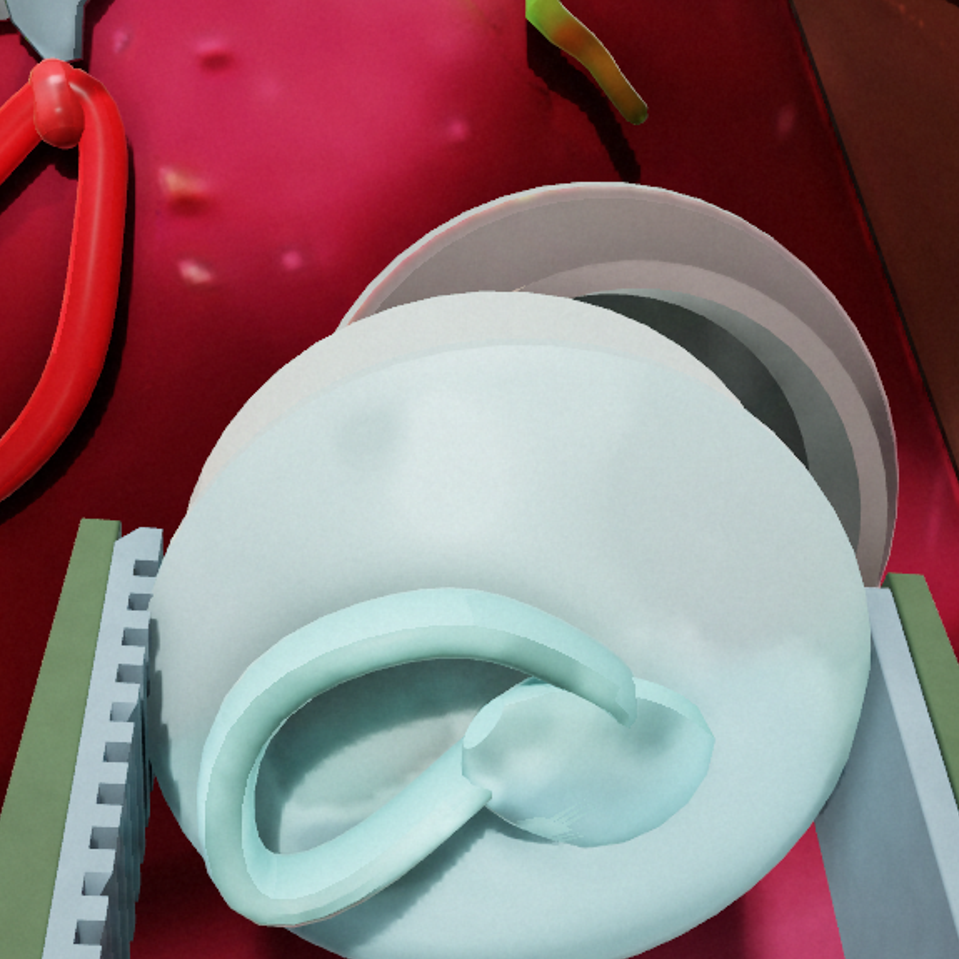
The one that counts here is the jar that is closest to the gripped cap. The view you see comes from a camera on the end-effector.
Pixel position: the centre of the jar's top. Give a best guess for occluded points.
[634, 519]

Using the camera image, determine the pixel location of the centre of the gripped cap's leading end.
[487, 586]

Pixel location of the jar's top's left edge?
[376, 520]

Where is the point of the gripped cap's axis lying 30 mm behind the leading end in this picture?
[516, 743]

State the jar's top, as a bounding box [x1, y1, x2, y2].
[379, 260, 888, 767]

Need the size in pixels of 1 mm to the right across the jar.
8.9

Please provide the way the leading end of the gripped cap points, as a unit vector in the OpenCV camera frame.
[-0.05, -0.42, 0.90]

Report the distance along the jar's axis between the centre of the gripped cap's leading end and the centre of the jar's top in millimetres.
Hard to tell when looking along the axis: roughly 1 to 20 mm. A look from the side would settle it.

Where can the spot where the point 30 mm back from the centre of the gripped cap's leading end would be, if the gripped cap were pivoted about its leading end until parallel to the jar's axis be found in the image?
[509, 642]

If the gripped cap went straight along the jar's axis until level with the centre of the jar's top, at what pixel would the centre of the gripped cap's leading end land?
[481, 570]

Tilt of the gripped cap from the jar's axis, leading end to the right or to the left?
left

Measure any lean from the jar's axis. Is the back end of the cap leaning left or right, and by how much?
Right, 2°

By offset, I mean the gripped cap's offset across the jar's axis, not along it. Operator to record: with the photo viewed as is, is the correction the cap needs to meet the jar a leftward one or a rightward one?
Rightward

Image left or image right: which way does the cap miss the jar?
Image left

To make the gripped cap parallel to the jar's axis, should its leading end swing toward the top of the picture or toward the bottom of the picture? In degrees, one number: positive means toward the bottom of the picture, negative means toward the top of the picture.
18

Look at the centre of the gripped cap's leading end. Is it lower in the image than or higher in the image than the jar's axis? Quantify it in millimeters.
lower, 6 mm

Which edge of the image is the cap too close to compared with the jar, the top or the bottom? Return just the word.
bottom

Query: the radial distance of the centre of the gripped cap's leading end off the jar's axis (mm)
18 mm
